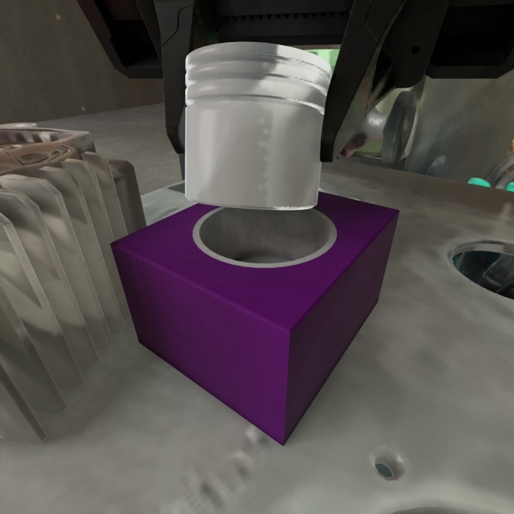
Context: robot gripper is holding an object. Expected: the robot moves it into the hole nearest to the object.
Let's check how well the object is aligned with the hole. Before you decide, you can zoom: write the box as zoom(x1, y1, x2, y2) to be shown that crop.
zoom(80, 0, 390, 310)
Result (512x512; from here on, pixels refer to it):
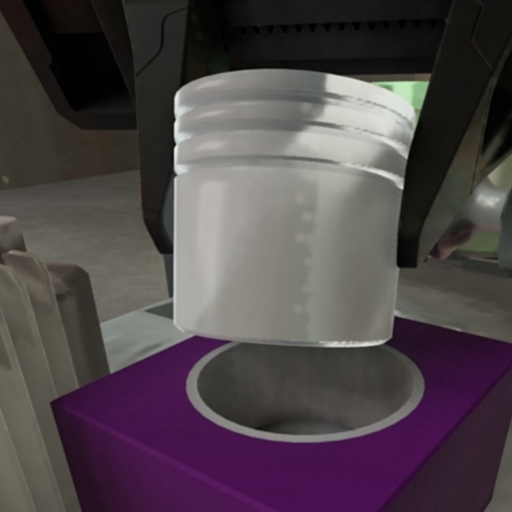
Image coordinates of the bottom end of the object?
(283, 333)
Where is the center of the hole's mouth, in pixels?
(304, 375)
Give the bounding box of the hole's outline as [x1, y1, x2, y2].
[196, 333, 412, 435]
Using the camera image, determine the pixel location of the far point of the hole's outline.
(302, 333)
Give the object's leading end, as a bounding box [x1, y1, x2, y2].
[174, 323, 391, 347]
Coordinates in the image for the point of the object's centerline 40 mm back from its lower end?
(295, 121)
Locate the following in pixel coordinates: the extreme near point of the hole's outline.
(307, 435)
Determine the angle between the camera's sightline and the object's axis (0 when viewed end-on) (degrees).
85°
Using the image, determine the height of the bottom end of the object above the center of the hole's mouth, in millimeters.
9 mm
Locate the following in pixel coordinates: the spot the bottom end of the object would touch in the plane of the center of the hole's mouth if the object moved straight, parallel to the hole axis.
(284, 372)
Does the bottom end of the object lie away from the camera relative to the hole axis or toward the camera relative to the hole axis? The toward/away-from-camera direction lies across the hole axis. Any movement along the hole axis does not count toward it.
Away
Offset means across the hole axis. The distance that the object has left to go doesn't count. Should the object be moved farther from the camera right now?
No
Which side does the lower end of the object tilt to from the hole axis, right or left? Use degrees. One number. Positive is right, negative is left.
-4
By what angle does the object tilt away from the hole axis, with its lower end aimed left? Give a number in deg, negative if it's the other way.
4
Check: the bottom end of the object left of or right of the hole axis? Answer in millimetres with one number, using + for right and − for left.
-4
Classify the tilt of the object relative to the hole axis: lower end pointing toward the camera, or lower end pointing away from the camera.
Toward
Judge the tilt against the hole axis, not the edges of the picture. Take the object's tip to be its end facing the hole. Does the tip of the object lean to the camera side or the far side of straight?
It leans to the camera side, by 18°.
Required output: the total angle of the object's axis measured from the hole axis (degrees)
18°
